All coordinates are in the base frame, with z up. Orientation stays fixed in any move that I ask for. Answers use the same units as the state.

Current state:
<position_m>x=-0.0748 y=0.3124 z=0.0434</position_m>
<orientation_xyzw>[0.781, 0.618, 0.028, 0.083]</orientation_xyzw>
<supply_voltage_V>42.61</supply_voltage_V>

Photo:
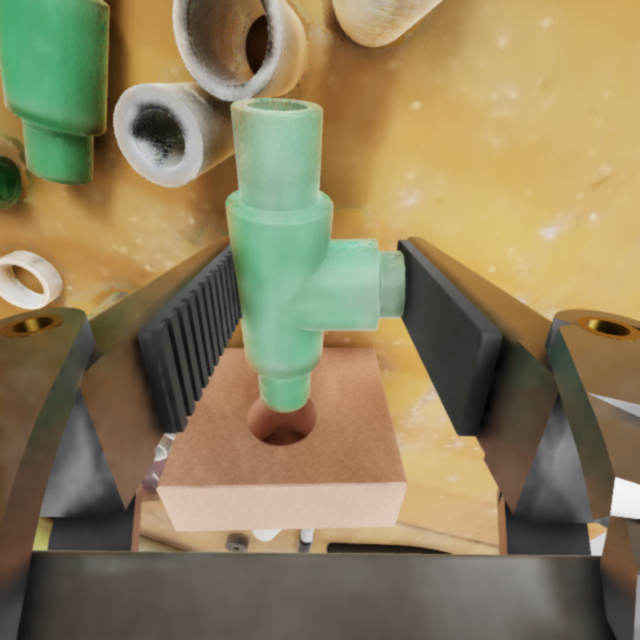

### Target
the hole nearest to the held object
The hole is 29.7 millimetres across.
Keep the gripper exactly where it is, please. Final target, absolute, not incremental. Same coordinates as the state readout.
x=-0.0748 y=0.3124 z=0.0434
